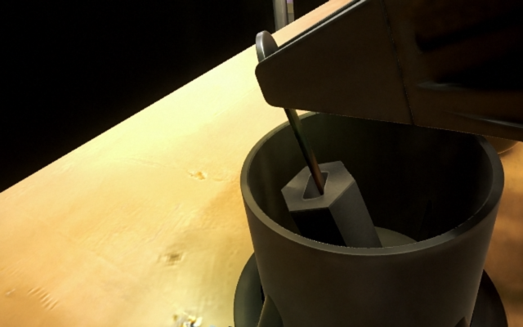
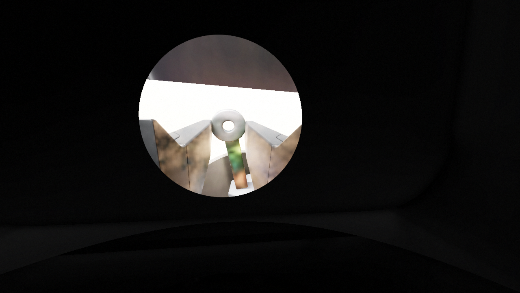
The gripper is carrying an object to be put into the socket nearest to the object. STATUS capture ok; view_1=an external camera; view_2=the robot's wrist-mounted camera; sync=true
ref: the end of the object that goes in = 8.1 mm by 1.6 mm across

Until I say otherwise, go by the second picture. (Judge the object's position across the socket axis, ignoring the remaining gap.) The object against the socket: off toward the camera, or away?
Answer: toward the camera
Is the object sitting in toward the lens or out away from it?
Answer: in
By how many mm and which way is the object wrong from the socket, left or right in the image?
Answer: 4 mm left
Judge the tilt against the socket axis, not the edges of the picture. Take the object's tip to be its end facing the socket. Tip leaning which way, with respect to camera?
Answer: Away from the camera.
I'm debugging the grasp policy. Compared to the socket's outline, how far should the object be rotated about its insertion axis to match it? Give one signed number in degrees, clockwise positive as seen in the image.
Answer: 10°
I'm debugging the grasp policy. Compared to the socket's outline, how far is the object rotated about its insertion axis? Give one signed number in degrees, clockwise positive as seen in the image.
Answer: -10°
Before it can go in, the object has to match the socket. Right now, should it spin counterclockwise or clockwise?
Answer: clockwise
